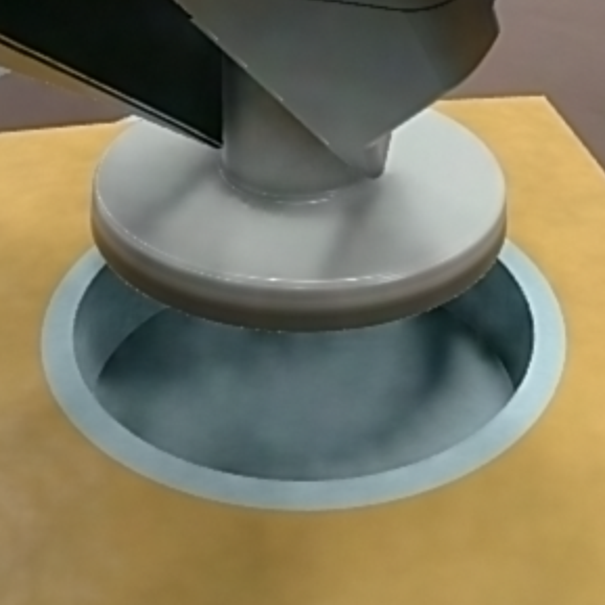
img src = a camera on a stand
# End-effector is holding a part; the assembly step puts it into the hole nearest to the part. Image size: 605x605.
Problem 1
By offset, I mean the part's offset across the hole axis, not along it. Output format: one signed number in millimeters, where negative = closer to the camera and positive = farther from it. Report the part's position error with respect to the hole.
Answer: 15.4
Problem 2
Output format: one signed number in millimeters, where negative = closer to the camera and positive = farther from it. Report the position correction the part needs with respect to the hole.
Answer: -15.4
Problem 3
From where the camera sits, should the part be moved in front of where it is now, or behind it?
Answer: in front
